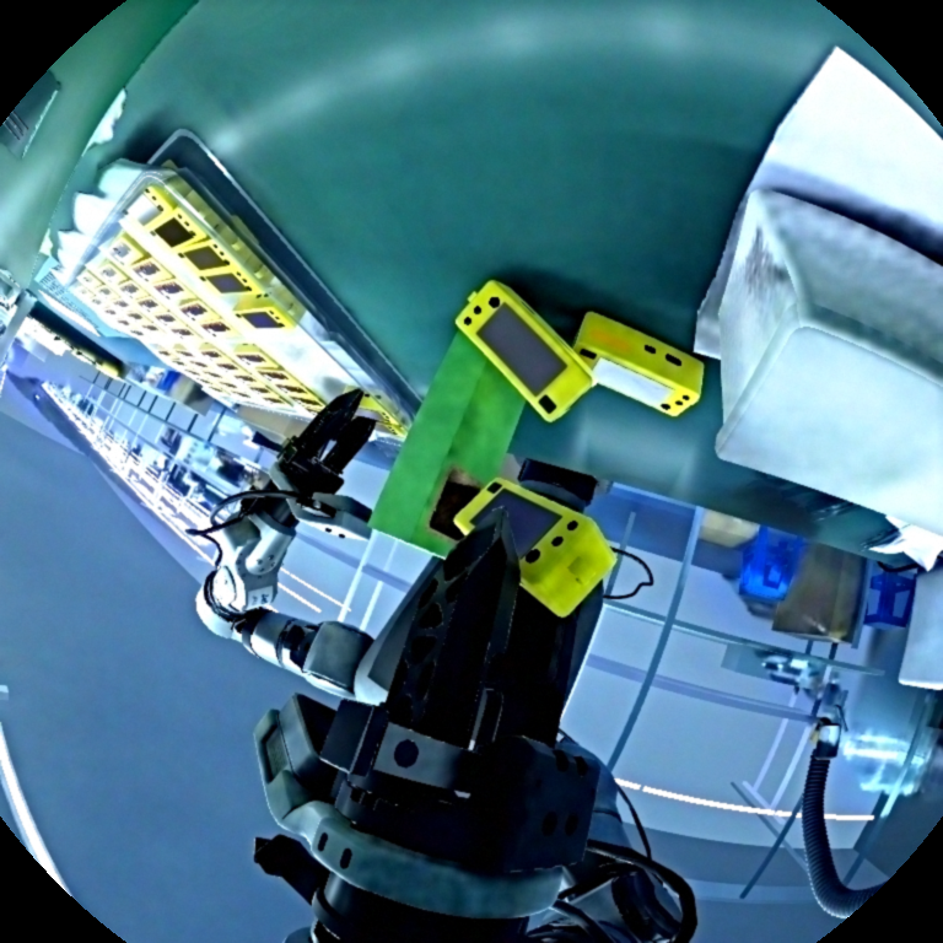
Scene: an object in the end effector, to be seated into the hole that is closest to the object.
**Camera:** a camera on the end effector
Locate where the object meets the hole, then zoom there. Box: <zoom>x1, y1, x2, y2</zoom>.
<zoom>360, 360, 690, 690</zoom>
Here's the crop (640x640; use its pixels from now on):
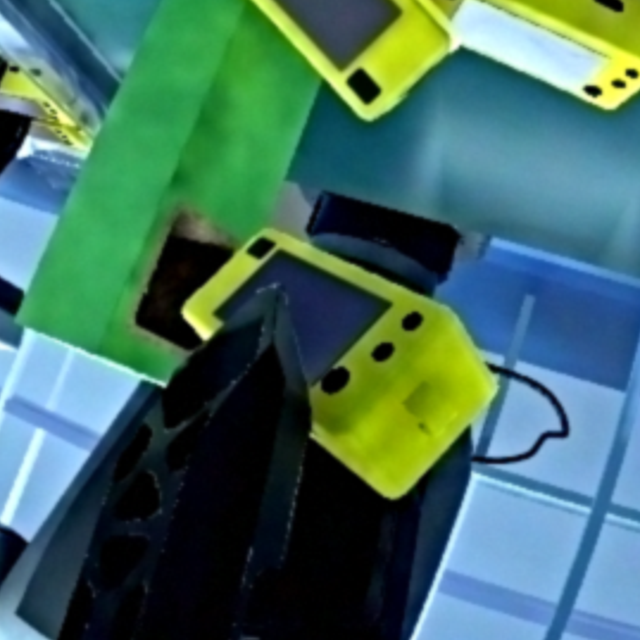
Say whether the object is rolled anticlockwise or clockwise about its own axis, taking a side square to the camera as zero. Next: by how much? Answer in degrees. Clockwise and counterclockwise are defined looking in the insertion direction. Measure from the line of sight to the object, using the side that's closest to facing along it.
Clockwise, 15°
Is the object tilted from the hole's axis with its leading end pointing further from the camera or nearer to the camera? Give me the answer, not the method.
Further
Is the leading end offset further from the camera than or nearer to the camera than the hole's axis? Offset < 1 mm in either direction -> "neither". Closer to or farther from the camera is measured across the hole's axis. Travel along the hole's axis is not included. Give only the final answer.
Nearer
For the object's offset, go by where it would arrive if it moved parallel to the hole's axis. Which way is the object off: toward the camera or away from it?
Toward the camera, 4.8 mm.
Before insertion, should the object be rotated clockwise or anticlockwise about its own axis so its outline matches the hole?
Anticlockwise
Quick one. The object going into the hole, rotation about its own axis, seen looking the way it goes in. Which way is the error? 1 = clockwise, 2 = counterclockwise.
1
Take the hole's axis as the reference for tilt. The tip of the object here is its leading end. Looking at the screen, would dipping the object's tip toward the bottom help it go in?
Yes
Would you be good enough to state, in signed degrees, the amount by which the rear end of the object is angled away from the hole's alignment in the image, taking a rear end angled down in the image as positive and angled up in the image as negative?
+10°
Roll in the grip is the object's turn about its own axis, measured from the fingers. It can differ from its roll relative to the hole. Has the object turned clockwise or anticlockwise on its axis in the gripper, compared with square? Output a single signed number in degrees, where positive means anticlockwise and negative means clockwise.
-5
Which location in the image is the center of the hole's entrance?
(187, 284)
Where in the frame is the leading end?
(247, 297)
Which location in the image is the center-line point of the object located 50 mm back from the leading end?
(386, 386)
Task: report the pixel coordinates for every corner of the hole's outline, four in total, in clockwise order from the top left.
(178, 209), (237, 249), (195, 354), (131, 323)
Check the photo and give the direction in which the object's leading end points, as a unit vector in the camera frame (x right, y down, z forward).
[-0.41, -0.20, 0.89]
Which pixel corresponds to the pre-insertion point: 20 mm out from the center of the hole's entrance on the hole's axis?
(250, 299)
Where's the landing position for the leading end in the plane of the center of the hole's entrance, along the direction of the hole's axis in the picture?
(173, 279)
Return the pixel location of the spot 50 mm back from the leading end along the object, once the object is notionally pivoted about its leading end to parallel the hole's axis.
(458, 345)
